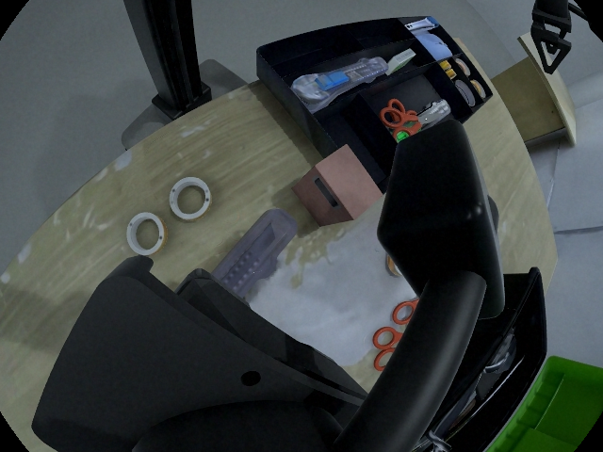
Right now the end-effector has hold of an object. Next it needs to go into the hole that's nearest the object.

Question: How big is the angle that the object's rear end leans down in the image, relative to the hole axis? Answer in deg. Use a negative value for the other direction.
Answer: 11
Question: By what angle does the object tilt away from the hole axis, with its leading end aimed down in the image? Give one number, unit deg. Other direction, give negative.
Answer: -11
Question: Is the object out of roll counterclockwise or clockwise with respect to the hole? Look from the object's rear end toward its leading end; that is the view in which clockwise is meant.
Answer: Clockwise
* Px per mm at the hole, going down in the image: 1.5
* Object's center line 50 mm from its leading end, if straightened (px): [222, 265]
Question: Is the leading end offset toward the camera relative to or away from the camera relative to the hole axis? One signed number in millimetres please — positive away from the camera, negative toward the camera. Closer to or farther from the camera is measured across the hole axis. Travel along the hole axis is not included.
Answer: -6.8
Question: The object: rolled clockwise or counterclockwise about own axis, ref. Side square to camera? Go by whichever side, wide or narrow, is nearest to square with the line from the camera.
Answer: Clockwise
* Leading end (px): [287, 214]
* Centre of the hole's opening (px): [326, 192]
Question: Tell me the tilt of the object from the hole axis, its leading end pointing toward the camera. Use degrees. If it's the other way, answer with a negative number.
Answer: 0
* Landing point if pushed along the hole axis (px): [325, 185]
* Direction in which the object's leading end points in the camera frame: [0.62, -0.74, 0.25]
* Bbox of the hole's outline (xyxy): [313, 177, 339, 207]
